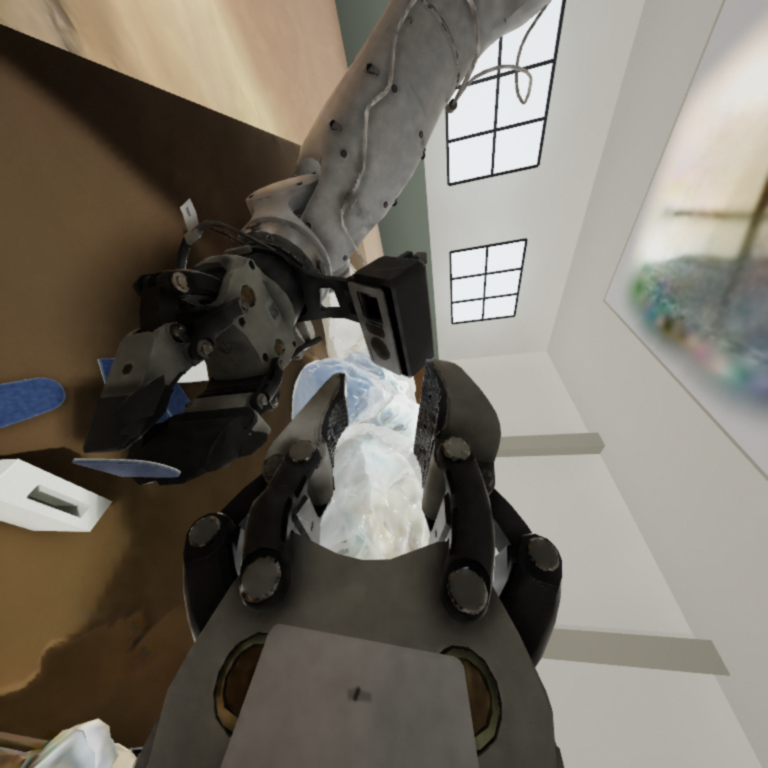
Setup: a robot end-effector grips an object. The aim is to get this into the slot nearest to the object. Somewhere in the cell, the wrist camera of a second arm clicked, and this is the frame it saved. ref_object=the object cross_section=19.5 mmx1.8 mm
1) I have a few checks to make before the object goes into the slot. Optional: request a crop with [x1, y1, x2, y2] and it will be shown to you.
[0, 360, 290, 650]
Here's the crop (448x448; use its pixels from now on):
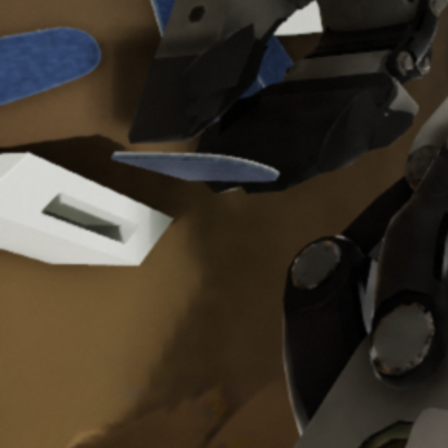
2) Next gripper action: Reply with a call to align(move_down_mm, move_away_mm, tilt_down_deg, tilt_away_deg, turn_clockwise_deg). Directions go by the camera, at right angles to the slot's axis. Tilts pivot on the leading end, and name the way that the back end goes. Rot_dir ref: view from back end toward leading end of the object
align(13.3, 7.4, -2, 1, 11)
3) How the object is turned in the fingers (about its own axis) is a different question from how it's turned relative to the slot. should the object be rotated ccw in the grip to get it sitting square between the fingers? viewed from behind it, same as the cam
no
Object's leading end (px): (152, 166)
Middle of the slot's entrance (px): (94, 219)
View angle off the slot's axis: 31°
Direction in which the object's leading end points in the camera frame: [-0.97, 0.05, 0.22]
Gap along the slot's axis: 26.7 mm
